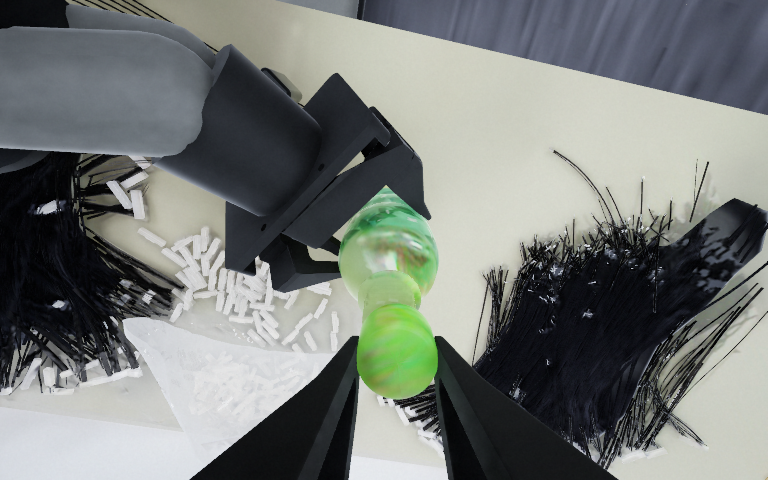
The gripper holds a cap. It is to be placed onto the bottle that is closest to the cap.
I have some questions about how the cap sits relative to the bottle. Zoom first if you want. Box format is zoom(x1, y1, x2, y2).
zoom(340, 260, 480, 400)
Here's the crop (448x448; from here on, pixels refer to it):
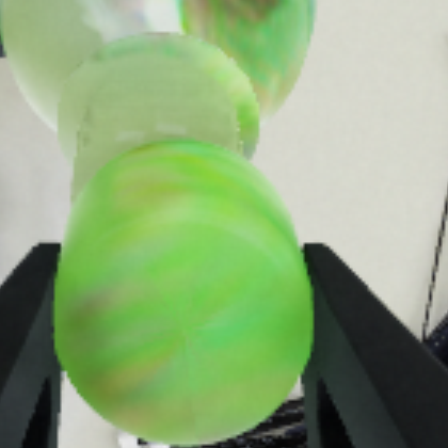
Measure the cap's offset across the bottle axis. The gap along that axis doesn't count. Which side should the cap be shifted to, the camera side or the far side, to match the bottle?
The camera side, 3 mm.
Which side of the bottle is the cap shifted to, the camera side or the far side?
The far side, 3 mm.
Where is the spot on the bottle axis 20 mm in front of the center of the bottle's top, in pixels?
(160, 309)
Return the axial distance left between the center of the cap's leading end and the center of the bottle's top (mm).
6 mm
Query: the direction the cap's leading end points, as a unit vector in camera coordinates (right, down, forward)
[0.02, -0.12, 0.99]
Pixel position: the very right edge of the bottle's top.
(250, 197)
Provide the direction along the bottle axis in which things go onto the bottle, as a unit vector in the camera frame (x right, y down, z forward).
[0.02, -0.38, 0.93]
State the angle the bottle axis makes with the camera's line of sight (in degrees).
38.0°
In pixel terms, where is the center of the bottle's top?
(159, 198)
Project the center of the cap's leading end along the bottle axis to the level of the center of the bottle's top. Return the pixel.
(178, 215)
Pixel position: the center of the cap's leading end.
(179, 247)
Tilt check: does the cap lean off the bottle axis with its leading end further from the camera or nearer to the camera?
Further
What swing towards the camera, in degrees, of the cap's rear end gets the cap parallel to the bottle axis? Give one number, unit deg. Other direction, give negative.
-15.3
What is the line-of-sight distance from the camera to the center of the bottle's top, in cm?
12.9 cm
